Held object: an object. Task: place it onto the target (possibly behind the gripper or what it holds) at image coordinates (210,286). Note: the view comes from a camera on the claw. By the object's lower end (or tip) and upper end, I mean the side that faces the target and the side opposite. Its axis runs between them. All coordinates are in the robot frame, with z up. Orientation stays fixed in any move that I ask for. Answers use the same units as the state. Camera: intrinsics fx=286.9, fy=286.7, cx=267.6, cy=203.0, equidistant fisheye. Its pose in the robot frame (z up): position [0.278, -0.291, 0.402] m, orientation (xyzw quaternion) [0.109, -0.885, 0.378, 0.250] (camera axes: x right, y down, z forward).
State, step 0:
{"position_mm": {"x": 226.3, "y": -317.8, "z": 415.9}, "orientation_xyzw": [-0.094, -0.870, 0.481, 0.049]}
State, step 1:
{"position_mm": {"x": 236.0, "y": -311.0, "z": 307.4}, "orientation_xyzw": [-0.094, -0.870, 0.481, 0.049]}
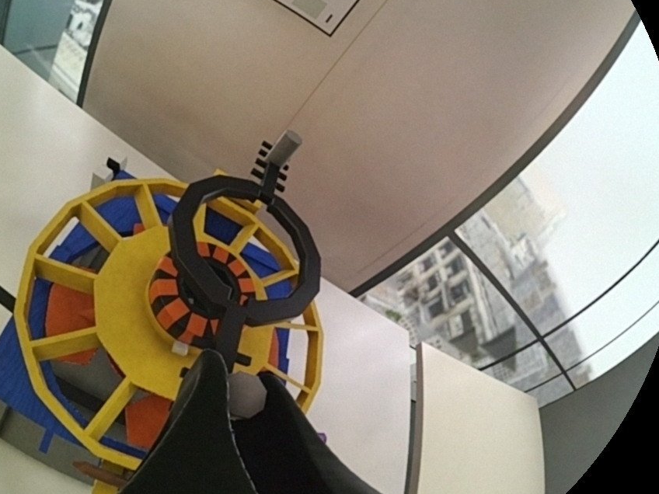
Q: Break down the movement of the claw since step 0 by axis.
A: {"x": 9.7, "y": 6.8, "z": -108.5}
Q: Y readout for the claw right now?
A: -311.0 mm
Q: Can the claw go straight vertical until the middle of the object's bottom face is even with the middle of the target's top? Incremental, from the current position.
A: {"x": 0.0, "y": 0.0, "z": -30.1}
